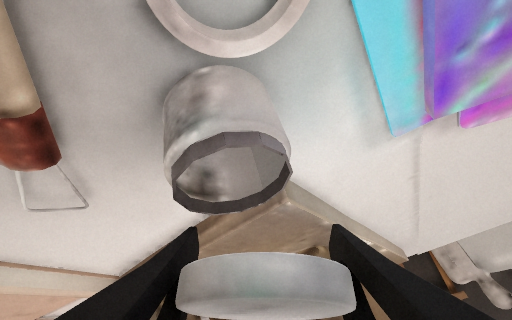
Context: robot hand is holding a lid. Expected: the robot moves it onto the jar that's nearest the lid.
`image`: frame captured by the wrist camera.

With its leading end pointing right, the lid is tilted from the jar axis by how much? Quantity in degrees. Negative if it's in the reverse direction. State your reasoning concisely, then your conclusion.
Leading end at (264, 278)
10 mm back along its center line: (264, 309)
If it were straight, that would be at (272, 308)
The difference has a component of 7.1 px left
At about 2.91 px/mm, that's 7.1 / 2.91 = 2.4 mm
Its rear end leans asin(2.4 / 10) = 14° that way, so its leading end points right
So: 14

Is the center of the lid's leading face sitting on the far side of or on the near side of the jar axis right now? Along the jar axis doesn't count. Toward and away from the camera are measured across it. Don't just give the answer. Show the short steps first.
Leading end at (264, 278), jar at (234, 185)
Gap along the axis ≈ 39.3 mm
Pushed straight on, it lands at (243, 189)
Its miss has a component of 5.8 px to the far side
Scale that way ≈ 1.17 px/mm
Offset = 5.8 / 1.17 = 5.0 mm
So: far side

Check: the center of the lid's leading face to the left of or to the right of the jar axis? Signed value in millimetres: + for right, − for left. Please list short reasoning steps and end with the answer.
Leading end at (264, 278), jar at (234, 185)
Gap along the axis ≈ 39.3 mm
Pushed straight on, it lands at (243, 189)
Its miss has a component of 7.4 px right
Scale that way ≈ 2.21 px/mm
Offset = 7.4 / 2.21 = 3.3 mm
So: 3.3

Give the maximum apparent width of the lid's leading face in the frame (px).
169

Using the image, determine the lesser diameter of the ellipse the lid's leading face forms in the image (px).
42

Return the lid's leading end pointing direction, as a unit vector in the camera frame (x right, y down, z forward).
[0.01, -0.79, 0.61]
